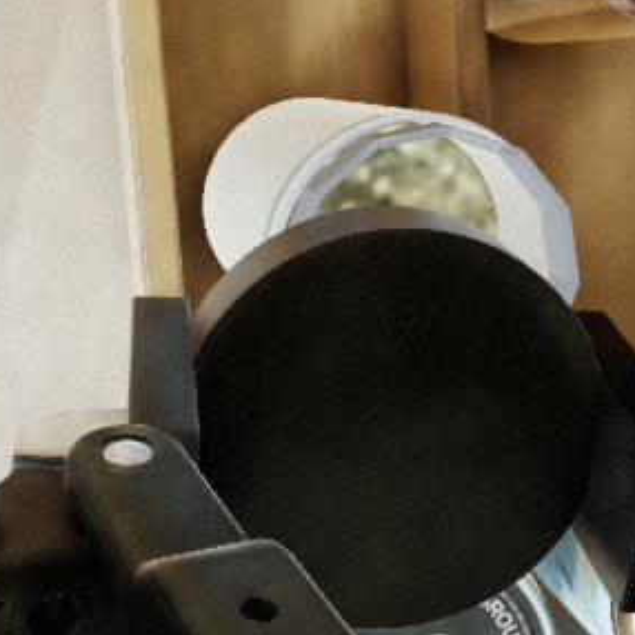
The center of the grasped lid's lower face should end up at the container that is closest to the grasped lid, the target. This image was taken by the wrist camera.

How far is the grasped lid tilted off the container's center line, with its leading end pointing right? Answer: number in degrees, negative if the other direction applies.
2

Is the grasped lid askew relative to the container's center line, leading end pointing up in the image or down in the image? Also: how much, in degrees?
Up, 6 degrees

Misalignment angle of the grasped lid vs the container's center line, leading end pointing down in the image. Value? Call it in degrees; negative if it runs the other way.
-6

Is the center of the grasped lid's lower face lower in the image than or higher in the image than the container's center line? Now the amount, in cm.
Lower, 1.1 cm

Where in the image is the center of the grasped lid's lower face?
(371, 401)

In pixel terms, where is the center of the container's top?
(434, 275)

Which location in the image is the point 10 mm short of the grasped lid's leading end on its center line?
(387, 433)

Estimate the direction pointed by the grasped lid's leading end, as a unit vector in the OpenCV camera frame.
[-0.05, -0.29, 0.96]

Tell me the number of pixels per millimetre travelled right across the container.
6.6

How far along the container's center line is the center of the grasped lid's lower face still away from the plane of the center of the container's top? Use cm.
3.1 cm

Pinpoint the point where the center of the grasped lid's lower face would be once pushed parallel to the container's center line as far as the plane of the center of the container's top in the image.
(322, 348)

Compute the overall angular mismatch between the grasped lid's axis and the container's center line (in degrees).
7 degrees
